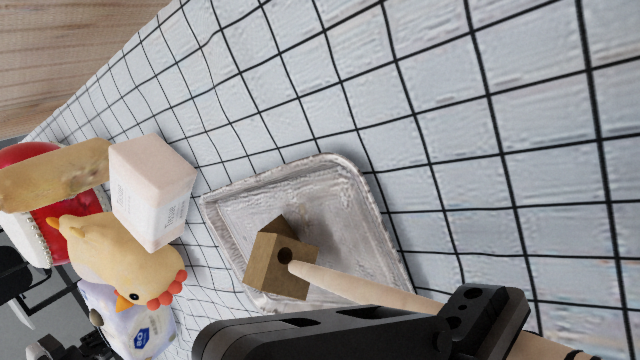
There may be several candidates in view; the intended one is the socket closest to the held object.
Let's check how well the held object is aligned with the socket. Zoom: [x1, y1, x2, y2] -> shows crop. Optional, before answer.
[250, 210, 350, 310]
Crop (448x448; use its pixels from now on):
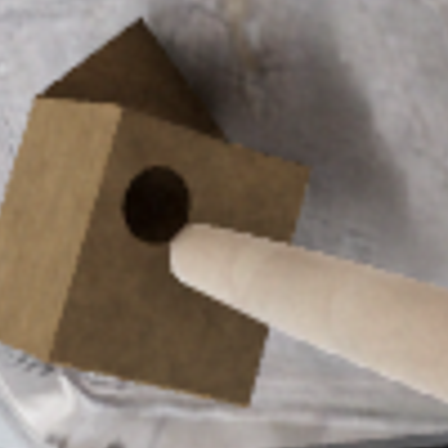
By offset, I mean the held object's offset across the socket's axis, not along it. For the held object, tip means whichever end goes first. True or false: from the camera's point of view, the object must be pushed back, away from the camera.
False
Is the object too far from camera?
Yes
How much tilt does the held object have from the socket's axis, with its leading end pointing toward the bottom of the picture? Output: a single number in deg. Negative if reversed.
-2
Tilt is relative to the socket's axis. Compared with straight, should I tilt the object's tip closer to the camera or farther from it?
Closer to the camera.
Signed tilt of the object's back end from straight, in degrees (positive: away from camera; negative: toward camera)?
-6°
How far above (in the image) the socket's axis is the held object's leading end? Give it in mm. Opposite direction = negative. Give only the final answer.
-7.3
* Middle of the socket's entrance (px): (157, 204)
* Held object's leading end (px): (196, 253)
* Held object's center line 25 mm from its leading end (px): (249, 273)
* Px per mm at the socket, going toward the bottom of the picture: 5.2
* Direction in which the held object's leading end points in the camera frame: [-0.44, 0.09, 0.89]
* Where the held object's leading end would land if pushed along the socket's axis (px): (162, 244)
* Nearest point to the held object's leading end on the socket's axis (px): (191, 212)
